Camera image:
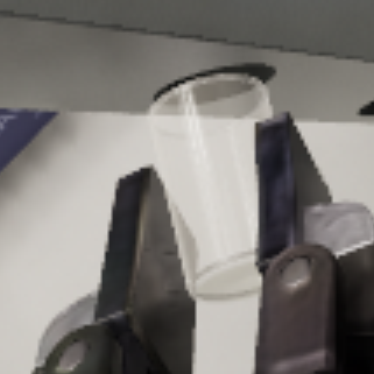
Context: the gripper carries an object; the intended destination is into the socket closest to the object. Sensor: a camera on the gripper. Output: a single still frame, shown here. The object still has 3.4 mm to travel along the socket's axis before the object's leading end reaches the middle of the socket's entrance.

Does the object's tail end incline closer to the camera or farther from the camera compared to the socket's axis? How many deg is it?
Closer, 13°
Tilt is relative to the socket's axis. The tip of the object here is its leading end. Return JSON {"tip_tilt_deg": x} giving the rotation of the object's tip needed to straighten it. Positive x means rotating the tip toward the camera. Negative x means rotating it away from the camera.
{"tip_tilt_deg": 13}
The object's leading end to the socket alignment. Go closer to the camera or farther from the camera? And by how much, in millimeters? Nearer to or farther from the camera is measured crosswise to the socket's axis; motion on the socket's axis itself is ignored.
Can't tell exactly from this view: probably between 6.0 mm closer and 6.0 mm farther. I'd look again from closer, or from another side.
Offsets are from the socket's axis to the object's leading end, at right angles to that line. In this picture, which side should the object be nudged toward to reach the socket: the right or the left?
It should be nudged toward the right.
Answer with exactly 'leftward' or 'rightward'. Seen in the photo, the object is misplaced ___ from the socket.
leftward
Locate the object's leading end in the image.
(208, 105)
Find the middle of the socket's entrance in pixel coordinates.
(214, 85)
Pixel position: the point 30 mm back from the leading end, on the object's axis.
(242, 256)
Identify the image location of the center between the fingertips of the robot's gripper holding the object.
(224, 181)
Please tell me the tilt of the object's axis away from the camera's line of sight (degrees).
64°
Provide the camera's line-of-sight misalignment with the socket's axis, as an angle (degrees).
76°
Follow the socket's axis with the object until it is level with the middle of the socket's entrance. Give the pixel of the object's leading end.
(204, 88)
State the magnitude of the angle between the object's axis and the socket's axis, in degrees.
13°
